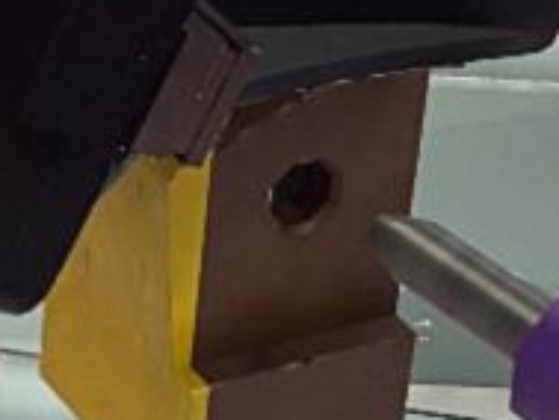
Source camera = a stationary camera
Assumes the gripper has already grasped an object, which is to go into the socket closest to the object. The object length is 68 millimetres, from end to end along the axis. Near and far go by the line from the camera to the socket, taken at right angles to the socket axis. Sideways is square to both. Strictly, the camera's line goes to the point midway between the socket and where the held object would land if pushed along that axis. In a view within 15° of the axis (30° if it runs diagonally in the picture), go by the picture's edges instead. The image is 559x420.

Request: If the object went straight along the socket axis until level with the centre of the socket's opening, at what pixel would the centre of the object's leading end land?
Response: [322, 173]
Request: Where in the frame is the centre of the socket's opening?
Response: [304, 197]
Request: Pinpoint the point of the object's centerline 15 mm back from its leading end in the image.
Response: [473, 291]
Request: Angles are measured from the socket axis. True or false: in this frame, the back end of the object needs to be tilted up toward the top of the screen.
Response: False
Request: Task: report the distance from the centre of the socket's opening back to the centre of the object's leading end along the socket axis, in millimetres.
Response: 11
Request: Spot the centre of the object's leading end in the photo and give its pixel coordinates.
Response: [381, 228]
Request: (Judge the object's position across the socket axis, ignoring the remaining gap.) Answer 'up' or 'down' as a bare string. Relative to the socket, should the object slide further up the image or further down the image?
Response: down
